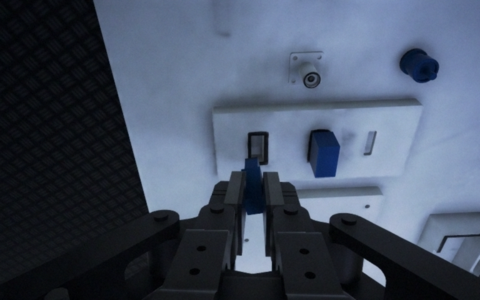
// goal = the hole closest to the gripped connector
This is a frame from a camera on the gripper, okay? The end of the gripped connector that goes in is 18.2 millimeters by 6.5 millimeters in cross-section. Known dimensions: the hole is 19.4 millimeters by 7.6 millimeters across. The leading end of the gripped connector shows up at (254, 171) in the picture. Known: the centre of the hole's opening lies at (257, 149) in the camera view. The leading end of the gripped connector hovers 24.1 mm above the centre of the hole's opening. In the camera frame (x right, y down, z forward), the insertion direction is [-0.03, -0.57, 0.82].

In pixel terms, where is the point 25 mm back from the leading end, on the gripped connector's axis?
(254, 205)
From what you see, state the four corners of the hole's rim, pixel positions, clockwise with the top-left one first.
(250, 135), (264, 135), (263, 162), (251, 163)
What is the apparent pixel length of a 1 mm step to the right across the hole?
1.7
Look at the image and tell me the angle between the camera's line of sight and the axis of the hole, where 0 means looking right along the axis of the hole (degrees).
35.4 degrees
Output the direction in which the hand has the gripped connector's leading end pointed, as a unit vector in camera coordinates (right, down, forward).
[0.04, -0.56, 0.83]
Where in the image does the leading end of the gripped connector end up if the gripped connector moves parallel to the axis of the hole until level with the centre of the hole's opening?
(251, 145)
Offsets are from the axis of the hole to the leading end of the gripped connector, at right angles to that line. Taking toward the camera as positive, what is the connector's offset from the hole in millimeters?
3.3 mm
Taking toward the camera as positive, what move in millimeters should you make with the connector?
-3.3 mm
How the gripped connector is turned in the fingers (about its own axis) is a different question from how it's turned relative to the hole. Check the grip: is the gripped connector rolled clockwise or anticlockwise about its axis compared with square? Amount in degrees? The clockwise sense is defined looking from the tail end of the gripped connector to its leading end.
anticlockwise, 11.7 degrees
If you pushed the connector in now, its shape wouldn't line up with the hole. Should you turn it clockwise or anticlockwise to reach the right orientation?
Turn it clockwise.
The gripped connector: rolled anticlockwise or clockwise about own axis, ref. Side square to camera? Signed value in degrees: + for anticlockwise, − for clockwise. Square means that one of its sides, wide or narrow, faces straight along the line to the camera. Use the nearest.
11.9
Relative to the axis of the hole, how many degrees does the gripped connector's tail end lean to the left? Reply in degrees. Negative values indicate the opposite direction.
4.2
